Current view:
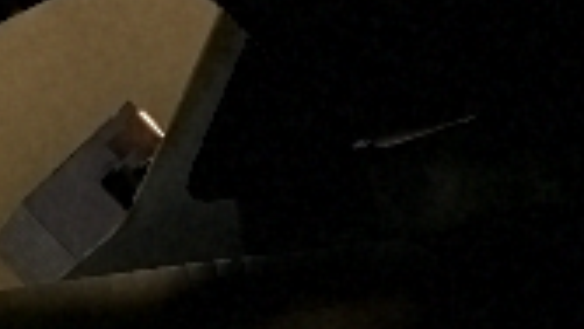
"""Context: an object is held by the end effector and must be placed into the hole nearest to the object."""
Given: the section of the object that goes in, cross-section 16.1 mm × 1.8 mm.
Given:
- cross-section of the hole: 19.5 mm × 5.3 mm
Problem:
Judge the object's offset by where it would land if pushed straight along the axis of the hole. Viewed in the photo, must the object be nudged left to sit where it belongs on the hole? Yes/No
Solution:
No

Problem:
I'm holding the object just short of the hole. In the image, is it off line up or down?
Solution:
up

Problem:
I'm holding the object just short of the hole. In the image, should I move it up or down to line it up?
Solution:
down
